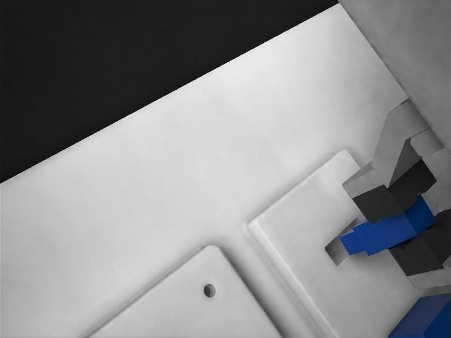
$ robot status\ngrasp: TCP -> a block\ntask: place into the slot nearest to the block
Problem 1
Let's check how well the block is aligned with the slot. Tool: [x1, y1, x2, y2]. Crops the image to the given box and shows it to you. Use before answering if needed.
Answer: [291, 140, 451, 300]
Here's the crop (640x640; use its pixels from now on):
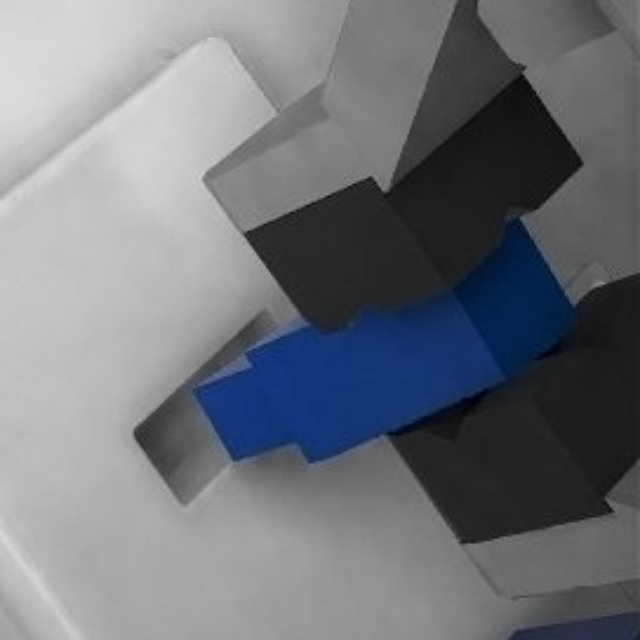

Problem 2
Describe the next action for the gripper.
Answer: Roll the block 7° counterclockwise, as seen from its tail end. Shift the block 0.7 mm toward the bottom of the picture and 1.4 mm to the near side. Then push it straight in.

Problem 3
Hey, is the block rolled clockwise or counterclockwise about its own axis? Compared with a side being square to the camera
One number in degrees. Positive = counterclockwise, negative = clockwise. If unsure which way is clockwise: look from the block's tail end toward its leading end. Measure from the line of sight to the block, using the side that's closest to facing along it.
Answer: 11

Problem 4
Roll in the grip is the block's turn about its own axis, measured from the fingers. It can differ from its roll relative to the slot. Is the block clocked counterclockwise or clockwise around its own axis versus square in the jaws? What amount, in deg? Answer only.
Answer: clockwise, 6°
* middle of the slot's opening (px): (227,404)
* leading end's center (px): (284,376)
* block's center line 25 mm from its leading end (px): (503,298)
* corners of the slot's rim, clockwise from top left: (131,432), (267,306), (319,377), (185,508)
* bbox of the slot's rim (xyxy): [131, 306, 319, 508]
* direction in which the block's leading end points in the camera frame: [-0.41, 0.33, 0.85]
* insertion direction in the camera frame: [-0.41, 0.32, 0.85]
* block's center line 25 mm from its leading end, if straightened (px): (504,300)
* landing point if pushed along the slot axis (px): (237,392)
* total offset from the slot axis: 1.6 mm
